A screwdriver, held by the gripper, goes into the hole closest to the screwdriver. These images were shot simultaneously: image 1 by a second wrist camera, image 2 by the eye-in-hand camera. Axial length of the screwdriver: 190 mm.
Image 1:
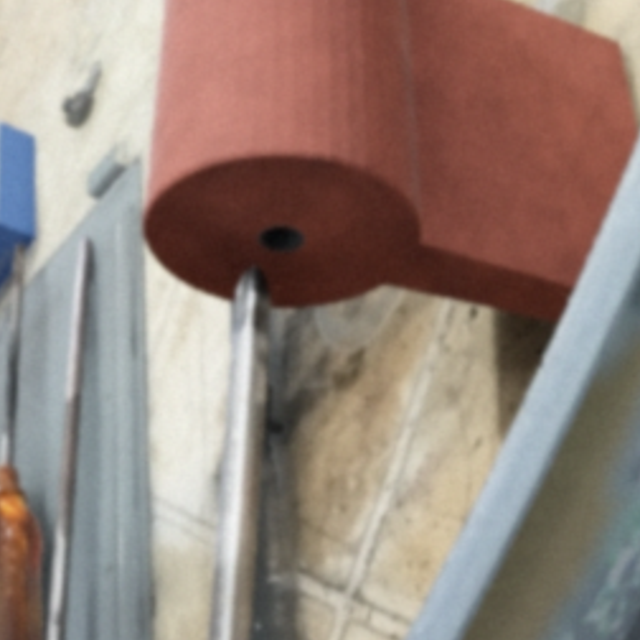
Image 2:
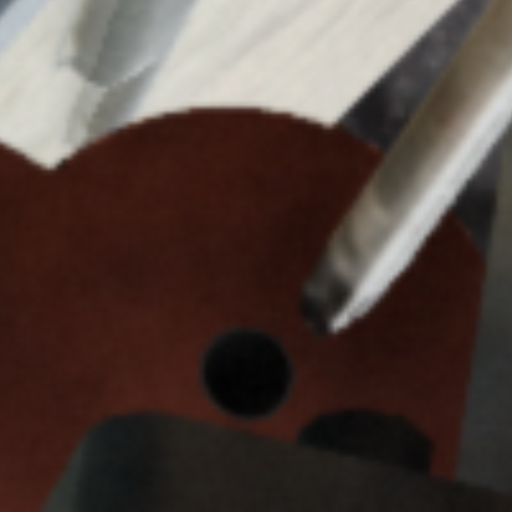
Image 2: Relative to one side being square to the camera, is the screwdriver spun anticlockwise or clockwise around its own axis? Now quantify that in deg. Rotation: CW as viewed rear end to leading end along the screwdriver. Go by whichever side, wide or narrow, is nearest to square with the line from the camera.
22 degrees clockwise

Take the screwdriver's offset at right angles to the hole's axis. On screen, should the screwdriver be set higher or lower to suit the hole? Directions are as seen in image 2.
lower

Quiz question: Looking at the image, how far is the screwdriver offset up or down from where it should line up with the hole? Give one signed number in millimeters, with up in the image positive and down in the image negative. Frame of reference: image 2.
+2.9 mm

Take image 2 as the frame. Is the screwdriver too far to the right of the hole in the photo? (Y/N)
Y

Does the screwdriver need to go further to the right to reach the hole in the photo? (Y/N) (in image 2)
N

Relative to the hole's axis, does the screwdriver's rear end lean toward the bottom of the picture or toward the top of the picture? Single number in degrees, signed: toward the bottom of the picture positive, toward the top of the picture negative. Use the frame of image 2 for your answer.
-4

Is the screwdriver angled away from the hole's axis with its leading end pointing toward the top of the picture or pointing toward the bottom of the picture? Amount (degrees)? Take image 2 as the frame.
4 degrees down

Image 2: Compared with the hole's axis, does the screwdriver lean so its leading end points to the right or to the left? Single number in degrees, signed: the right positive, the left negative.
-2

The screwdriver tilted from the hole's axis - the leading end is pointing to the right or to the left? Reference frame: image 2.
Left

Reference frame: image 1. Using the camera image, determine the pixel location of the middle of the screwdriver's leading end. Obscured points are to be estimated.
[255, 267]

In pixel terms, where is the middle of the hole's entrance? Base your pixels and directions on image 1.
[281, 238]

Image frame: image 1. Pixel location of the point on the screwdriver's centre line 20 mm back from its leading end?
[246, 394]

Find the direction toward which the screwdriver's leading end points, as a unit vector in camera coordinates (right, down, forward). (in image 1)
[0.09, -0.88, 0.47]

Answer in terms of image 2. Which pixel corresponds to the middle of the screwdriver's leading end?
[315, 326]

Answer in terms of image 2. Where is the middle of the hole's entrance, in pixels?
[247, 373]

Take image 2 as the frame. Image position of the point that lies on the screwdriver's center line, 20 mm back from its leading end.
[404, 201]

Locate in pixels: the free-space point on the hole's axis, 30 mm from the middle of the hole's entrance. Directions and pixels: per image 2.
[362, 209]

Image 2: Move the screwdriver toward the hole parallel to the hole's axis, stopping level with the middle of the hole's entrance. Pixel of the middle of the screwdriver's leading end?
[304, 341]

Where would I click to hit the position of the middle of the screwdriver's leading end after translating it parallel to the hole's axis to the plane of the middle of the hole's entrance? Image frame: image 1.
[255, 249]

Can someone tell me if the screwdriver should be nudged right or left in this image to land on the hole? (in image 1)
It should be nudged right.

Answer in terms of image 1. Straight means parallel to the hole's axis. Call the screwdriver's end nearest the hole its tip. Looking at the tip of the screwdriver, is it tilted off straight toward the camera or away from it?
Toward
